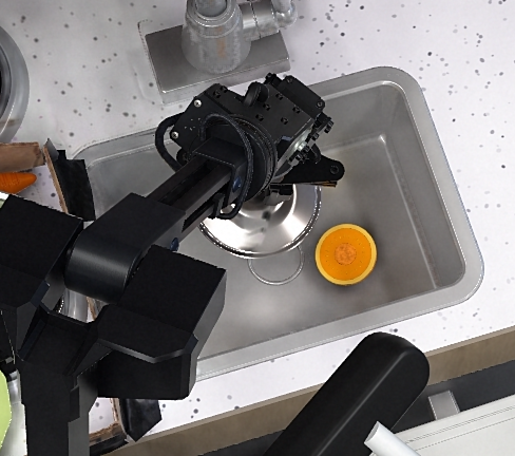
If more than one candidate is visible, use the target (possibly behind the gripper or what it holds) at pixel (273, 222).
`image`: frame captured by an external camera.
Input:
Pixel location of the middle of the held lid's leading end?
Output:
(254,195)

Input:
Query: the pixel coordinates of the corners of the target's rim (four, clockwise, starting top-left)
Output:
(78,165), (398,76), (471,279), (138,378)

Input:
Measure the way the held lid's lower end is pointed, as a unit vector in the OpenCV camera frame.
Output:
[-0.15, 0.29, 0.94]

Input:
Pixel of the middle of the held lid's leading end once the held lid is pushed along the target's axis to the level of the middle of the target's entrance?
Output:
(255,199)

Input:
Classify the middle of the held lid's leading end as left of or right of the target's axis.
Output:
Left

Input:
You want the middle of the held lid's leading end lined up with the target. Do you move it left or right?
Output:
Right

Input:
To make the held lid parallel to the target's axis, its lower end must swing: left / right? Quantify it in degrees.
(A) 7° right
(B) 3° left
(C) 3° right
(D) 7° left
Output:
A

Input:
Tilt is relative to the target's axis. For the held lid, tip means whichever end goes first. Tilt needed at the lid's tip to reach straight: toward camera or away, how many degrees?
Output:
Toward, 5°

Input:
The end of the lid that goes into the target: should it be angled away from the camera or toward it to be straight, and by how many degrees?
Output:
Toward the camera, 5°

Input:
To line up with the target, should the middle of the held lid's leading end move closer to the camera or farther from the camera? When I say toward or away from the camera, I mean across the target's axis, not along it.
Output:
Closer

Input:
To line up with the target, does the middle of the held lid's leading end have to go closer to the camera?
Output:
Yes
